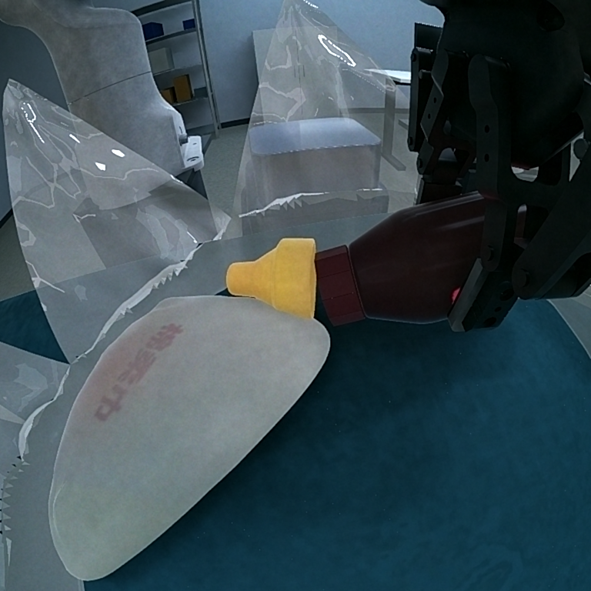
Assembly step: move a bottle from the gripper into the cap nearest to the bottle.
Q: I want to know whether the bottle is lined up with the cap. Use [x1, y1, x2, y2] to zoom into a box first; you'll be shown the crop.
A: [250, 160, 510, 420]
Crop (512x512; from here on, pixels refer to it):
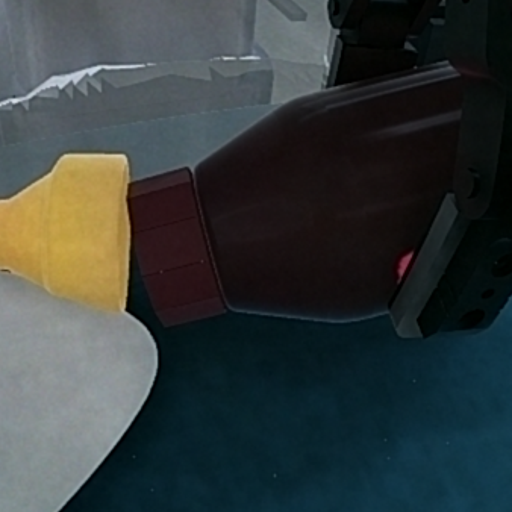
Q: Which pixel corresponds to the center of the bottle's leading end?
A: [149, 254]
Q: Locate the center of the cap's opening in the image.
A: [125, 236]
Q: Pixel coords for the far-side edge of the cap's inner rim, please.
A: [129, 237]
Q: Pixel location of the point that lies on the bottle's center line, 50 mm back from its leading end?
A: [344, 204]
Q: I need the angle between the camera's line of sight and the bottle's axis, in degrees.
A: 81°
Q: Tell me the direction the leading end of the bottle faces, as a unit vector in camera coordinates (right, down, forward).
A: [-0.93, 0.24, 0.26]
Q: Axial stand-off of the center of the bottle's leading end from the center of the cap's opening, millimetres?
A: 7 mm
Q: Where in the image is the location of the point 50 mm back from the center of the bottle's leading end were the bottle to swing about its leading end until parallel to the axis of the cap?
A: [344, 260]
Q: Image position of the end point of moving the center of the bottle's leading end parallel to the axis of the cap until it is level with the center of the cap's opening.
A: [122, 254]
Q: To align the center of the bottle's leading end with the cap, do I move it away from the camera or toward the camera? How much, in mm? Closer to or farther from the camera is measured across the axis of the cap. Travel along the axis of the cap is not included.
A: Hard to tell from this view: probably between 2 mm away and 26 mm away. A closer look or another angle would help.
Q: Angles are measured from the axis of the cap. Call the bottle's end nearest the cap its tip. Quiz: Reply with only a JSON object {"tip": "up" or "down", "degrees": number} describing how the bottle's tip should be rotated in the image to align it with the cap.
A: {"tip": "up", "degrees": 16}
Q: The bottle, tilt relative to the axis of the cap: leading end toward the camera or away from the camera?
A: Away
